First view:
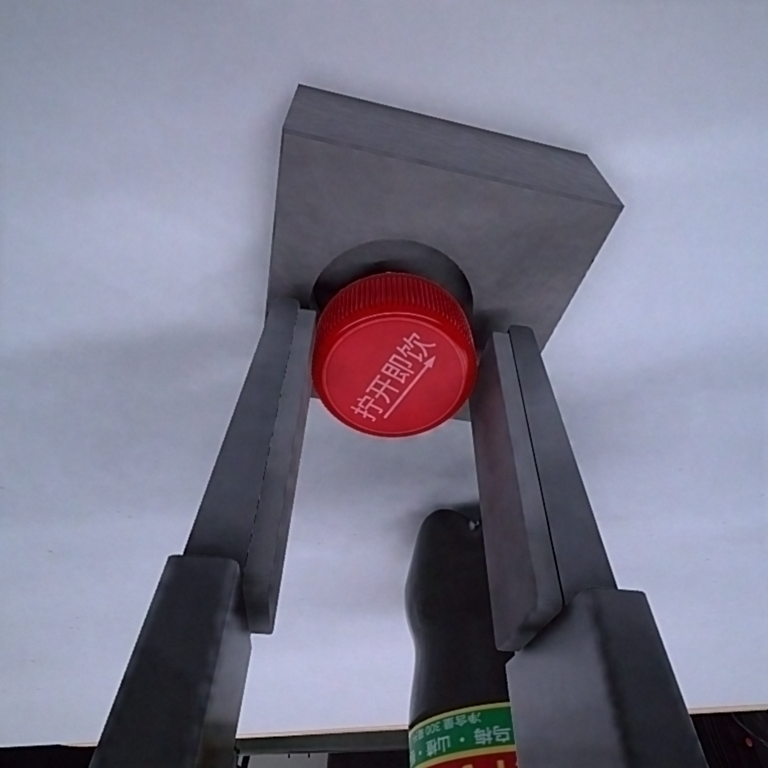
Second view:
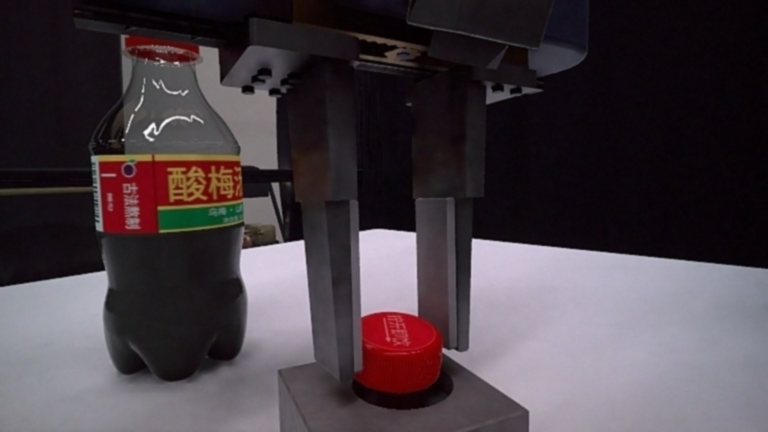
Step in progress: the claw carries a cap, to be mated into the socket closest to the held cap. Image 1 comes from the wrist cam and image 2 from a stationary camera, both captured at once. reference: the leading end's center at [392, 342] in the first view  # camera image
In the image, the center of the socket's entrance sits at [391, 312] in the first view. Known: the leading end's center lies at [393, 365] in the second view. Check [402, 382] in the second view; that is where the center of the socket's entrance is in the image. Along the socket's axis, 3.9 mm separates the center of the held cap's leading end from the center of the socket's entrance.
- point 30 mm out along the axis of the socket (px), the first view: [394, 429]
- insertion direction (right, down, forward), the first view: [-0.01, -0.69, 0.72]
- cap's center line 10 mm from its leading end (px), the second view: [395, 337]
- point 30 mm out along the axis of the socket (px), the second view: [401, 288]
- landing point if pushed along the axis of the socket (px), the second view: [393, 377]
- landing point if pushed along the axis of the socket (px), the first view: [392, 330]
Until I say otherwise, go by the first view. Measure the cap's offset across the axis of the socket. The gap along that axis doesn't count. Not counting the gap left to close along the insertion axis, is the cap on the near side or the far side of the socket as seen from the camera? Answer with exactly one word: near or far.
far
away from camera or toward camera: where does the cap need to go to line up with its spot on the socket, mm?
toward camera, 4.4 mm
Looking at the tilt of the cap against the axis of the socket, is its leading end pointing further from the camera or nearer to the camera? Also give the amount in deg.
8.4° further
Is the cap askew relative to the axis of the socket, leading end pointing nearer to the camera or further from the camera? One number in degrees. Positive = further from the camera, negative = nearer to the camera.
8.4
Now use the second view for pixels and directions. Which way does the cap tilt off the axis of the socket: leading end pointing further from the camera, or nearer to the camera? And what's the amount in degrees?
6.7° further
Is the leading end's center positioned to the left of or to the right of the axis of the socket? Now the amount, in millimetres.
2.9 mm left
